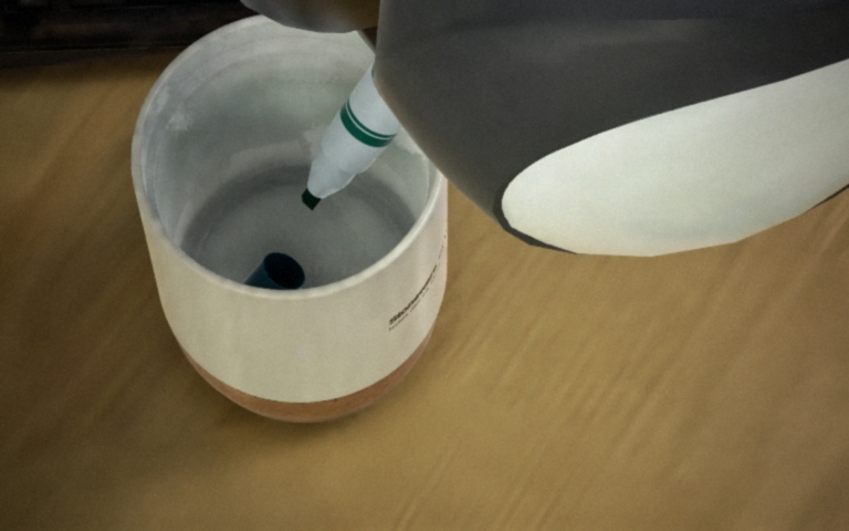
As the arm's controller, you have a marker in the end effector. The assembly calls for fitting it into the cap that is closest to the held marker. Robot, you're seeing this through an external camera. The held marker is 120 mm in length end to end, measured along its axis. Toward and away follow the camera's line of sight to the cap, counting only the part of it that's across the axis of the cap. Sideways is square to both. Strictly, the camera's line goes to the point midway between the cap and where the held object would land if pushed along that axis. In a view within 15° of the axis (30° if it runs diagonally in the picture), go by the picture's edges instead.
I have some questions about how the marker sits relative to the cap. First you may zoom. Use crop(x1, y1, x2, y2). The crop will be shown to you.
crop(180, 130, 400, 350)
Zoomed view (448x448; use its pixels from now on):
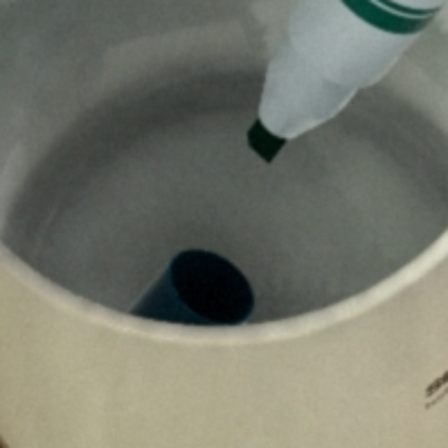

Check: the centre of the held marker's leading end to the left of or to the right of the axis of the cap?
left

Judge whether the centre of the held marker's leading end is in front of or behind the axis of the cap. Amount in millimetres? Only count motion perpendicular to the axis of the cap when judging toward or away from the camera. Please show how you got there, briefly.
Leading end at [259, 155], cap at [211, 286]
Gap along the axis ≈ 21.6 mm
Pushed straight in, it lands at [192, 248]
Its miss has a component of 20.3 px away from the viewer
Scale that way ≈ 4.69 px/mm
Offset = 20.3 / 4.69 = 4.3 mm
So: 4.3 mm behind
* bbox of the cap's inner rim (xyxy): [170, 250, 251, 323]
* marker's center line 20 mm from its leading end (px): [326, 66]
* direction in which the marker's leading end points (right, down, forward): [-0.49, 0.61, 0.63]
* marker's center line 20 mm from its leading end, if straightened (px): [323, 67]
